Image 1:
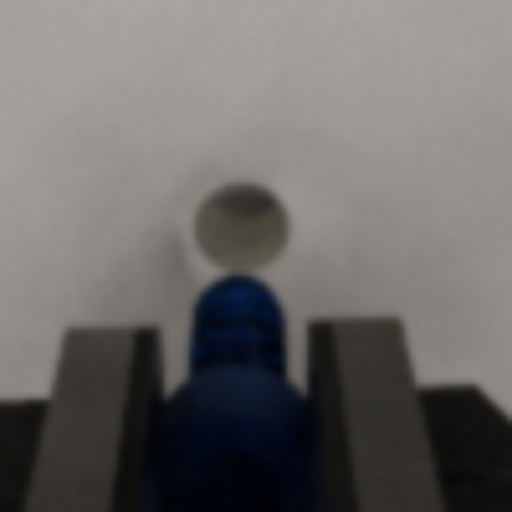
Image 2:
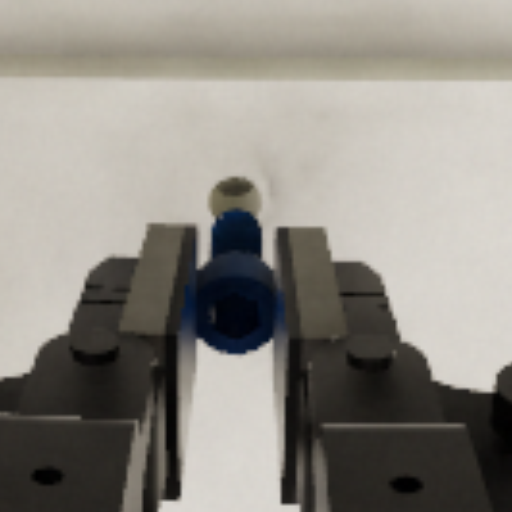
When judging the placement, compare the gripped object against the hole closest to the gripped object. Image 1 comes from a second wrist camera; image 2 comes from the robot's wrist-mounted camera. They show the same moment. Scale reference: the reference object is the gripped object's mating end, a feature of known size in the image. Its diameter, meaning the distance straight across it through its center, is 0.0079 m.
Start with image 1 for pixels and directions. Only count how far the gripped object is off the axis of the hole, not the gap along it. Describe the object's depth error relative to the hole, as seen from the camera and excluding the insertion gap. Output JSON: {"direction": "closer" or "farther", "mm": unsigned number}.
{"direction": "farther", "mm": 1.6}
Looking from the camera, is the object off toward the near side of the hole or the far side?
Far side
